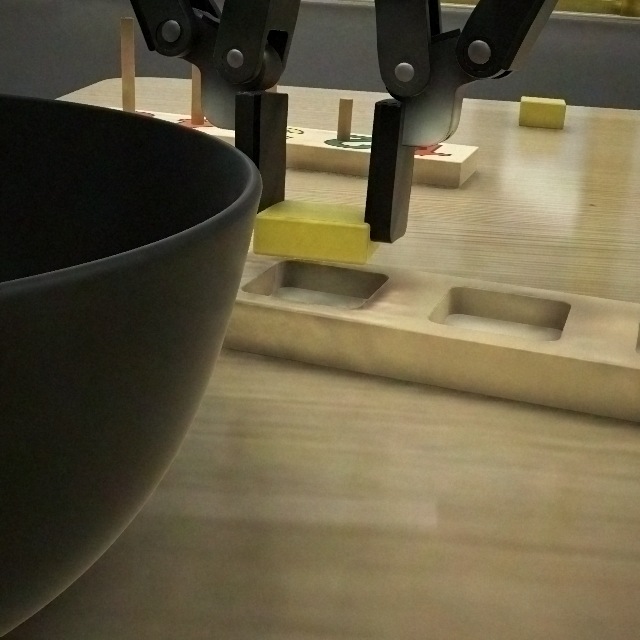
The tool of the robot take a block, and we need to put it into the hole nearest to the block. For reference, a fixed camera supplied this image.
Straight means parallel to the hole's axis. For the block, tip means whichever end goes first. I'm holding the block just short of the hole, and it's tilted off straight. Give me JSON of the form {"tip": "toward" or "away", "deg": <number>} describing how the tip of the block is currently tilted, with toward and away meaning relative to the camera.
{"tip": "toward", "deg": 4}
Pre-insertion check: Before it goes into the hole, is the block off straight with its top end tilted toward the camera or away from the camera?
Its top end is tilted 4° away from the camera.
